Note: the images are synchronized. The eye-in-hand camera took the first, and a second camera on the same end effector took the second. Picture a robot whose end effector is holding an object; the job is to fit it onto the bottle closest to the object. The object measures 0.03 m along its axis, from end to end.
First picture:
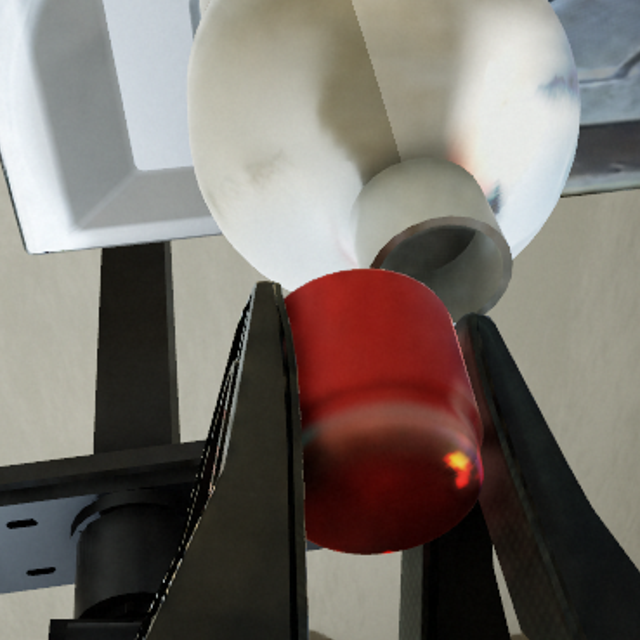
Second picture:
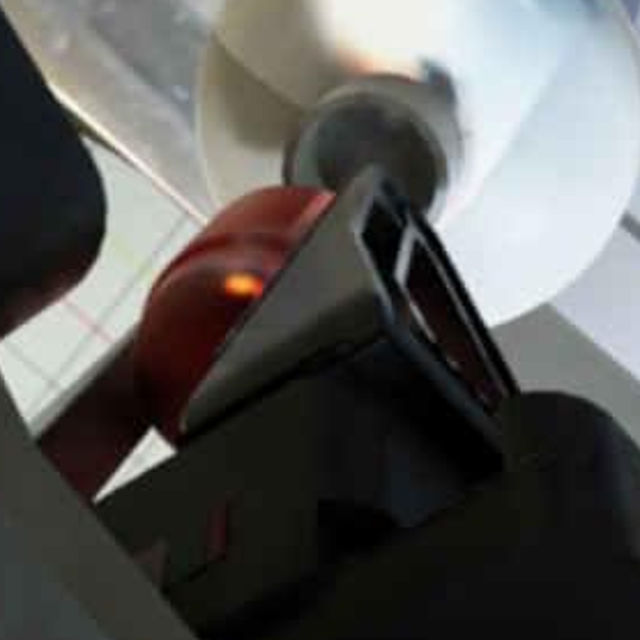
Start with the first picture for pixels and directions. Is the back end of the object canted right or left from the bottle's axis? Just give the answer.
left
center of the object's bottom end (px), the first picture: (354, 340)
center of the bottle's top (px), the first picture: (439, 279)
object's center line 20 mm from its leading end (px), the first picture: (373, 442)
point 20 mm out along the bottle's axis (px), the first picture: (473, 368)
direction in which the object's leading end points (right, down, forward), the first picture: [-0.09, -0.69, 0.72]
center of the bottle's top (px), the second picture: (364, 176)
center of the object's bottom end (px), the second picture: (299, 287)
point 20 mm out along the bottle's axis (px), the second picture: (332, 214)
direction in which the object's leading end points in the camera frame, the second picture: [0.24, -0.13, 0.96]
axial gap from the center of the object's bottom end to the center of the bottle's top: 8.3 mm
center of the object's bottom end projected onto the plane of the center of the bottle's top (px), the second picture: (313, 269)
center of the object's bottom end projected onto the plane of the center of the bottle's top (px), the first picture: (345, 304)

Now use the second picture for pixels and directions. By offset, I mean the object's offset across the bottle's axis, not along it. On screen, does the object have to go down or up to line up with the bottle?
Up

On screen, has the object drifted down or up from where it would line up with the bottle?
Down
